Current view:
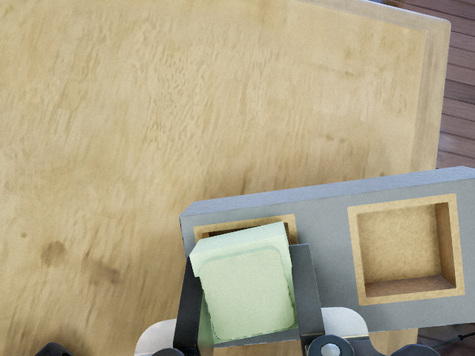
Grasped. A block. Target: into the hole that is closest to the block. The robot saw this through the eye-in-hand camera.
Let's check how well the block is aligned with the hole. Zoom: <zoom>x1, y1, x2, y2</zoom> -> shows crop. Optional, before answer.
<zoom>150, 156, 350, 356</zoom>
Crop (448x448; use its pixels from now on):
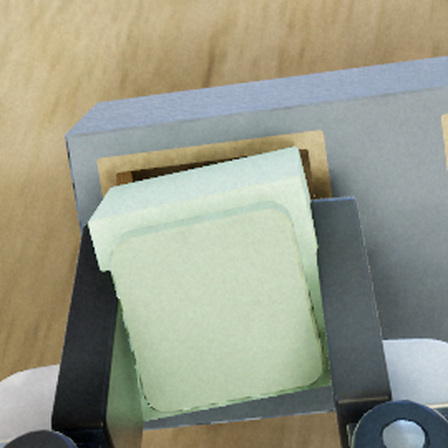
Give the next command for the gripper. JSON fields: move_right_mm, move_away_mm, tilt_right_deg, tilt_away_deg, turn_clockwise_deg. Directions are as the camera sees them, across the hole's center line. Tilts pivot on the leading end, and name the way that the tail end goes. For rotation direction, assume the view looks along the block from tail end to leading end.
{"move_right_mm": -0.2, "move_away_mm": 0.3, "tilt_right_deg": 0, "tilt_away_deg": 0, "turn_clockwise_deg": 5}
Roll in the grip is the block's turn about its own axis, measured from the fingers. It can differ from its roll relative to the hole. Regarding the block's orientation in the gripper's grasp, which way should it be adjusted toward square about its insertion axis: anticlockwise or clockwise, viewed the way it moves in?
Clockwise
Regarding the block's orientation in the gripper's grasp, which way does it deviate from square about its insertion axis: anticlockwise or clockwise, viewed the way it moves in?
Anticlockwise
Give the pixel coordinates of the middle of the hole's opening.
[224, 253]
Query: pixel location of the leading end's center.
[225, 257]
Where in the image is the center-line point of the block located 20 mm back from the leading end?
[218, 303]
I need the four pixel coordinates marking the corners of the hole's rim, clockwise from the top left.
[115, 172], [308, 148], [333, 334], [144, 354]
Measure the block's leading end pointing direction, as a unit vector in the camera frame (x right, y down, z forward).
[0.08, -0.12, 0.99]
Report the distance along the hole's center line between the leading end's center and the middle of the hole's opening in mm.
2.8 mm
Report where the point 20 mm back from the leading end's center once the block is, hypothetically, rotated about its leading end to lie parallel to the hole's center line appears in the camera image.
[218, 304]
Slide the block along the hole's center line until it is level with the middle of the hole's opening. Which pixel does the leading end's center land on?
[226, 252]
